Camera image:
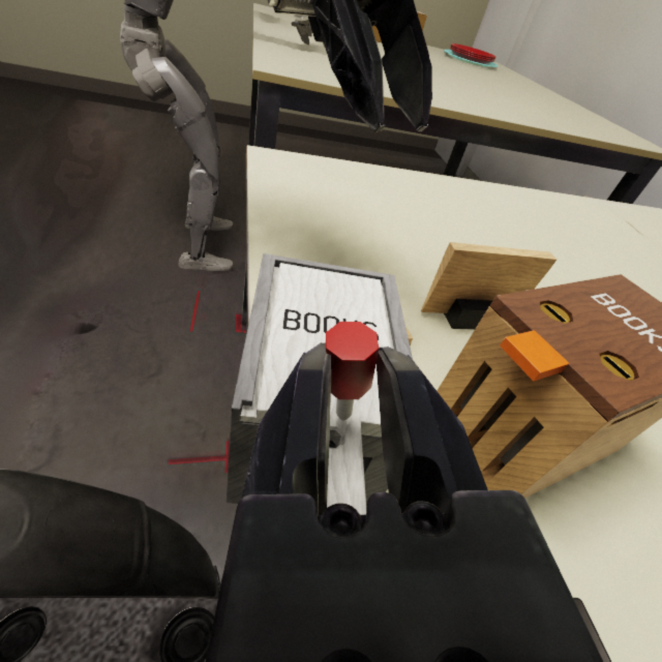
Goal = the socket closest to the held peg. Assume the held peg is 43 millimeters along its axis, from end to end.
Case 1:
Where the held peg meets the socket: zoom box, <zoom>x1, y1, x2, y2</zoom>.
<zoom>300, 370, 410, 480</zoom>
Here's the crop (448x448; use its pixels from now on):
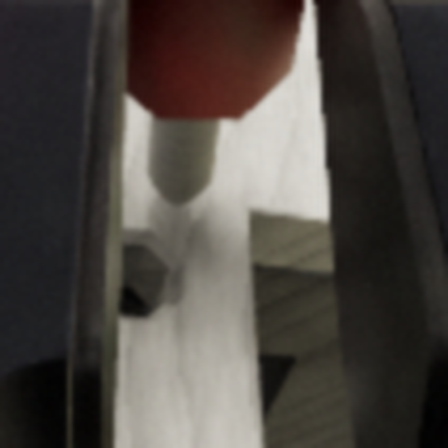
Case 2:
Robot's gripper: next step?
Tilt the held peg's top 8° right and 7° farther from the camera, pivoting on its leading end. Move the held peg 1 mm left and 8 mm closer to the camera. Then push it straight in.
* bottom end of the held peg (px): (177, 191)
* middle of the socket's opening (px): (132, 273)
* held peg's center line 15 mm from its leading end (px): (187, 98)
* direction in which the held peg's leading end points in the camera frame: [-0.03, 0.68, 0.73]
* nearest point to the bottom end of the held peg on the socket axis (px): (140, 253)
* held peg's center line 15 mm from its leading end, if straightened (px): (217, 90)
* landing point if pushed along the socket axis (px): (169, 211)
